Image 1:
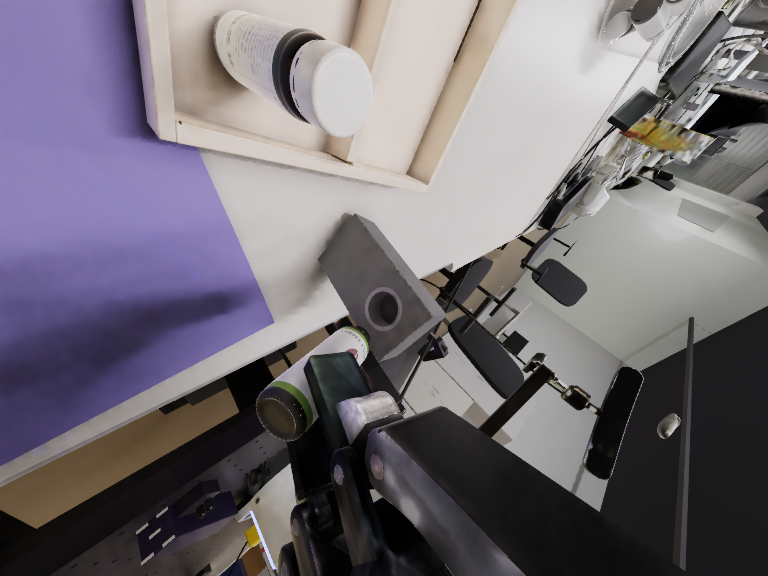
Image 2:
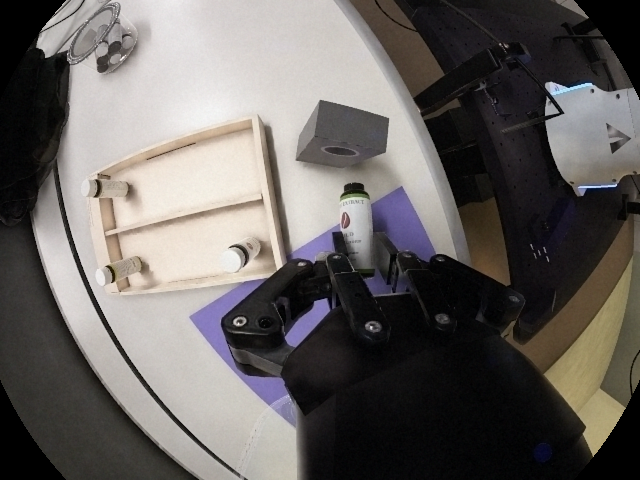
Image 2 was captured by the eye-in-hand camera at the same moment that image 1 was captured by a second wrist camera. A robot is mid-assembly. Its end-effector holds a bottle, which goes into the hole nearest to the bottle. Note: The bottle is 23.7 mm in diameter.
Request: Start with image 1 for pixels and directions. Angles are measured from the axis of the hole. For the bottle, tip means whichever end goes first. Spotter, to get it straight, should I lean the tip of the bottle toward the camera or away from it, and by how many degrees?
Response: Toward the camera, 9°
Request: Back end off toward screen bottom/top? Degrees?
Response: Toward screen bottom, 20°
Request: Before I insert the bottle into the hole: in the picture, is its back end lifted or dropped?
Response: Dropped
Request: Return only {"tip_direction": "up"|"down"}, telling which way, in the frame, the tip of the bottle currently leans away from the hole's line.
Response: {"tip_direction": "up"}
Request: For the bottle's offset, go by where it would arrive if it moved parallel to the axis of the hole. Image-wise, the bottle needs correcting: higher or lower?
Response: Higher
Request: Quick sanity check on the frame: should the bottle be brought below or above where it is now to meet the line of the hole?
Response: Above
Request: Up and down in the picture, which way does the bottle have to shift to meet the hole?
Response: Up
